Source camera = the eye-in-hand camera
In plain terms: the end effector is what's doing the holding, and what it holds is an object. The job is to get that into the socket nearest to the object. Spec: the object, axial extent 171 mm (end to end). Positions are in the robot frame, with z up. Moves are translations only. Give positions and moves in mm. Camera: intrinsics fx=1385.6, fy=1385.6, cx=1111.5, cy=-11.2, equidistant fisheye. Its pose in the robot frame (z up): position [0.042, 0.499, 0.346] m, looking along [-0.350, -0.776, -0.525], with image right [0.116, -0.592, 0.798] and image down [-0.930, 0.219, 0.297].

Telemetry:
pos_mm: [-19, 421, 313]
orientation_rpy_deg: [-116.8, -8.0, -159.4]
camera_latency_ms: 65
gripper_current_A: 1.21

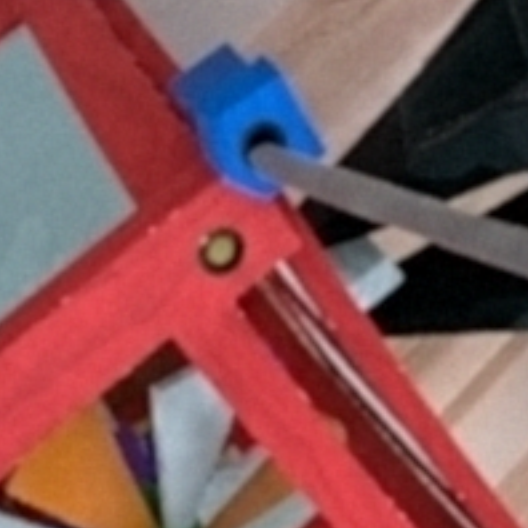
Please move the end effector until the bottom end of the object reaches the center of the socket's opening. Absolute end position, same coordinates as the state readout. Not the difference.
[-20, 418, 308]
